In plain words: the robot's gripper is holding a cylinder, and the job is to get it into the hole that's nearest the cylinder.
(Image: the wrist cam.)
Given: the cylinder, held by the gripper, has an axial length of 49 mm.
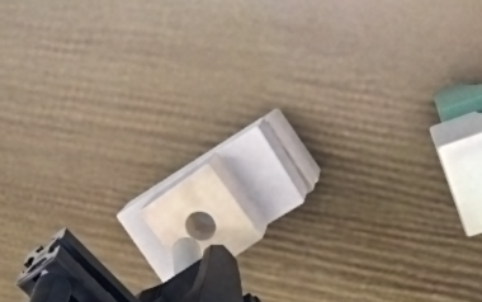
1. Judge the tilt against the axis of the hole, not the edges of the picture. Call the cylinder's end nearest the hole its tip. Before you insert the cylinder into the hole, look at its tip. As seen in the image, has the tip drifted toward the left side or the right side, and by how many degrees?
The left side, 17 degrees
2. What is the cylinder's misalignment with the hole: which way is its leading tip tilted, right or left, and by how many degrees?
Left, 17 degrees
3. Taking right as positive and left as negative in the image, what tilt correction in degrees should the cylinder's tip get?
17°
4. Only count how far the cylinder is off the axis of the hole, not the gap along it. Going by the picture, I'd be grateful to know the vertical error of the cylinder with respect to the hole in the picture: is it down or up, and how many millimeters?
Down, 1.8 mm
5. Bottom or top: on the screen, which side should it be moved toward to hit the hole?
top
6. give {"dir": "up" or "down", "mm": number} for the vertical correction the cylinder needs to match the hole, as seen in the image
{"dir": "up", "mm": 1.8}
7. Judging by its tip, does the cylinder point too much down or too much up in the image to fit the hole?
up
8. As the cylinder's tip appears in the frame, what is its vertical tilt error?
Tip tilted up
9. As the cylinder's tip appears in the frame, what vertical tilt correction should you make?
Tip tilted down
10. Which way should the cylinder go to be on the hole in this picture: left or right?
right
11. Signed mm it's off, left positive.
1.0 mm
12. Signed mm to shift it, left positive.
-1.0 mm
